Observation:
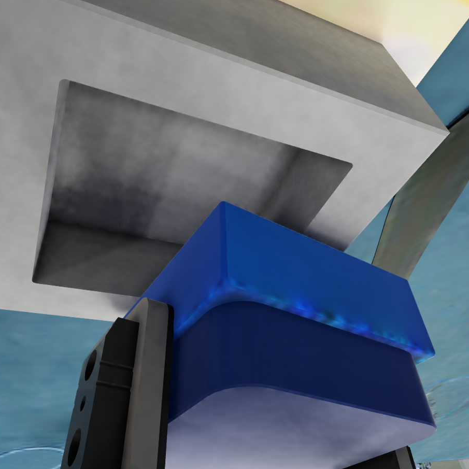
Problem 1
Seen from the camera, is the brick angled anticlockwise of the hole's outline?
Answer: No
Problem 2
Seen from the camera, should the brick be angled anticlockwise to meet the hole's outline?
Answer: Yes
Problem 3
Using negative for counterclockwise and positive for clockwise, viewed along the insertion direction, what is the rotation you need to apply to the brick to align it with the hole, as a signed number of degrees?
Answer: -10°
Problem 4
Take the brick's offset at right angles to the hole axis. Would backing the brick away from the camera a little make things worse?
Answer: Yes
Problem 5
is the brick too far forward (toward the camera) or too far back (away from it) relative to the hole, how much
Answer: too far back, 29.8 mm
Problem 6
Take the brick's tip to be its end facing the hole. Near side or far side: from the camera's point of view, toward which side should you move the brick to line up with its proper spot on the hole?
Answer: Near side
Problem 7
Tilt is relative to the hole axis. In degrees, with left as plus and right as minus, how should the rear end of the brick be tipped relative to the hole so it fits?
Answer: -4°
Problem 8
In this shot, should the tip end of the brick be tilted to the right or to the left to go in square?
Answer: It should be tilted to the left.
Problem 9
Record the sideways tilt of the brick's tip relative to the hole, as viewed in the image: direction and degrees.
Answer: Right, 4°
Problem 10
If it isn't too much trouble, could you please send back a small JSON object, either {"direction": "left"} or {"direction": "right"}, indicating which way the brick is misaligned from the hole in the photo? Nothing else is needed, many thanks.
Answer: {"direction": "right"}
